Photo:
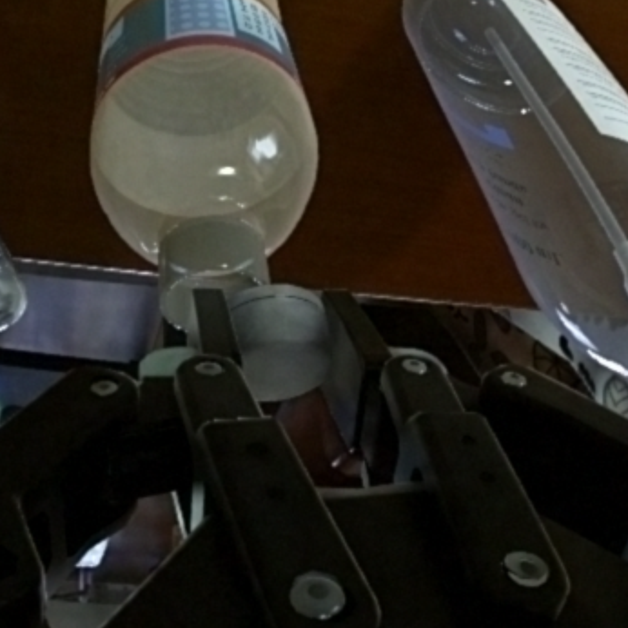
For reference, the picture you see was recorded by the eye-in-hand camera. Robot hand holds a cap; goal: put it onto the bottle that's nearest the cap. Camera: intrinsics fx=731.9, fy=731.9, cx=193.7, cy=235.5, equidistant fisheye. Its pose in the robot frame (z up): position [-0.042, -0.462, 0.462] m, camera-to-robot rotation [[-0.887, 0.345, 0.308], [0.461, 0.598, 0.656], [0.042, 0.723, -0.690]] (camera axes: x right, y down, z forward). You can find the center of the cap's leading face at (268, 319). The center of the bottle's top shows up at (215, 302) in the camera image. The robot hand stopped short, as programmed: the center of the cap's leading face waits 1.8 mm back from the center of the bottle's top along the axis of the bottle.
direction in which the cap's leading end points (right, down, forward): [-0.06, -0.71, 0.70]
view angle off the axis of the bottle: 52 degrees
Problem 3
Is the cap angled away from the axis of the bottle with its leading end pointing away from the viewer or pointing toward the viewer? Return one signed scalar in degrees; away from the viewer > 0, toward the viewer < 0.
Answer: 1
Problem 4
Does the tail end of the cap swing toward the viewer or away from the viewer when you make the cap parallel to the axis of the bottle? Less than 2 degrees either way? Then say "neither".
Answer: neither
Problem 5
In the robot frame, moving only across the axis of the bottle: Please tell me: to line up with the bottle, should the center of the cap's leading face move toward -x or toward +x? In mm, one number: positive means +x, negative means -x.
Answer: 9
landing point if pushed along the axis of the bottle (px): (267, 313)
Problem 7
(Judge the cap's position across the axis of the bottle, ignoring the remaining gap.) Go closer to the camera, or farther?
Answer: Closer.
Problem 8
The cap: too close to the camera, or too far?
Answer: Too far
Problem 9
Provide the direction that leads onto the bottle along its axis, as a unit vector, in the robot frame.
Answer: [0.00, 0.00, -1.00]
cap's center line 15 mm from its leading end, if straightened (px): (275, 372)
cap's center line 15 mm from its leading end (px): (276, 372)
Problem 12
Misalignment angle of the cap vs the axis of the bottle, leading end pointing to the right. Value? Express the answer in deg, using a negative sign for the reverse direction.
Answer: -1
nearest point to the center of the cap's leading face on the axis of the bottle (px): (215, 308)
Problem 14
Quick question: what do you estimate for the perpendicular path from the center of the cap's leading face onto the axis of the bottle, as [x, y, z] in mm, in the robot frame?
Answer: [8.9, -10.0, 0.0]
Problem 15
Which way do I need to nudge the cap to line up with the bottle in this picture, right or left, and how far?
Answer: Left, 12 mm
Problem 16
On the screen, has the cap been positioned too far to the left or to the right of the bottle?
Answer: It has been positioned too far to the right.
